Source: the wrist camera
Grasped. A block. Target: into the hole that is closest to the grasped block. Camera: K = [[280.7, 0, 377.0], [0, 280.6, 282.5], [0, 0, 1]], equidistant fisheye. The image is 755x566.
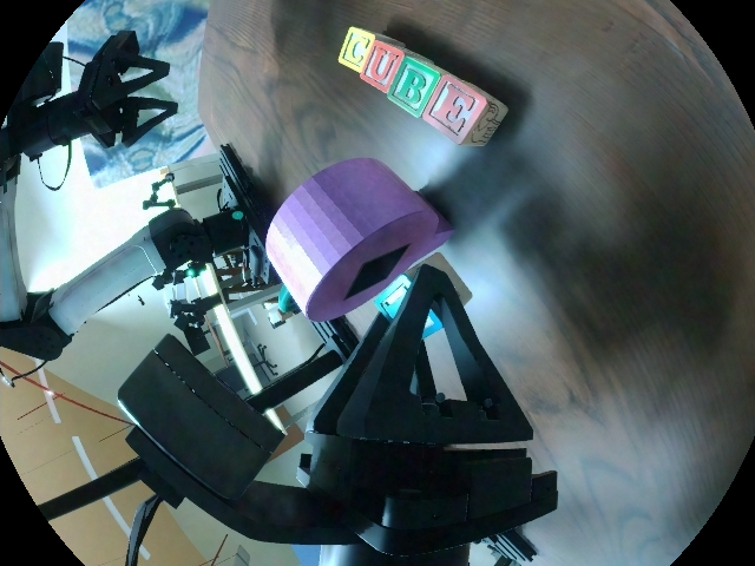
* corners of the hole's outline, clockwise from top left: (364, 264), (408, 245), (385, 278), (346, 298)
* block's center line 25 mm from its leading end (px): (435, 315)
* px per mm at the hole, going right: 1.9

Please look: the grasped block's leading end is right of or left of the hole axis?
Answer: right

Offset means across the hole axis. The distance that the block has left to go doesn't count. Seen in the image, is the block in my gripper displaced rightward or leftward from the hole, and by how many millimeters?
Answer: Rightward, 10.5 mm
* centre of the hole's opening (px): (376, 272)
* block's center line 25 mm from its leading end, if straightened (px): (437, 314)
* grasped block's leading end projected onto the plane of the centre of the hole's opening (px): (390, 257)
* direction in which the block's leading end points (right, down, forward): [-0.60, -0.79, 0.13]
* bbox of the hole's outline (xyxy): [346, 245, 408, 298]
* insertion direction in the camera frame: [-0.60, -0.76, 0.26]
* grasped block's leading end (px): (405, 275)

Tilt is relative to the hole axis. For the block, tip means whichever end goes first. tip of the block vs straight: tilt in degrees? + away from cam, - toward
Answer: -8°

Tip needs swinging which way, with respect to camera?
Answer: Away from the camera.

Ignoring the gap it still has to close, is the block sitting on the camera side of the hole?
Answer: Yes

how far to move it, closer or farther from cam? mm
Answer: farther, 5.3 mm

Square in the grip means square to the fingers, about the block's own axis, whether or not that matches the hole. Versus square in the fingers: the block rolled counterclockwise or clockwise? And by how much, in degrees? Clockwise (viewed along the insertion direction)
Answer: clockwise, 1 deg
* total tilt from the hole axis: 8 deg
